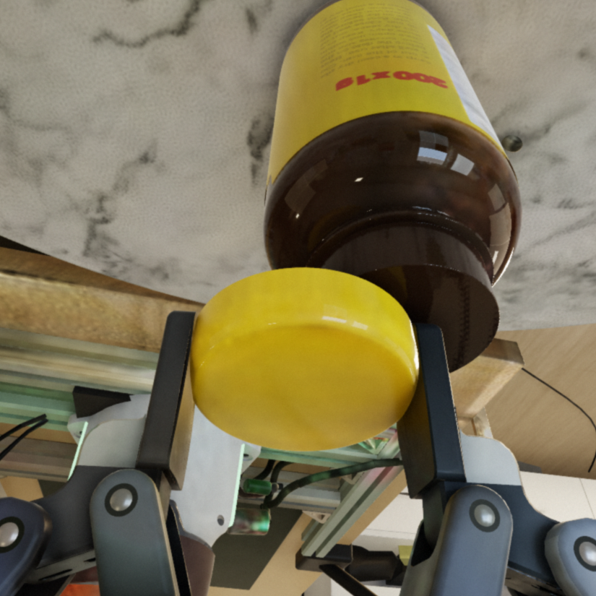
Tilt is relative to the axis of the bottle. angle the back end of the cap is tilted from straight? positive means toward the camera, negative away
+2°

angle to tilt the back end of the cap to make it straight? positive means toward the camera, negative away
-2°

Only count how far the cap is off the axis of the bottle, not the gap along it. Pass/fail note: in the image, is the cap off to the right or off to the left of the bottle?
Off to the left

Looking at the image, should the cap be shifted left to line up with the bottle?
No

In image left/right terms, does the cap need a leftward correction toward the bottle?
No
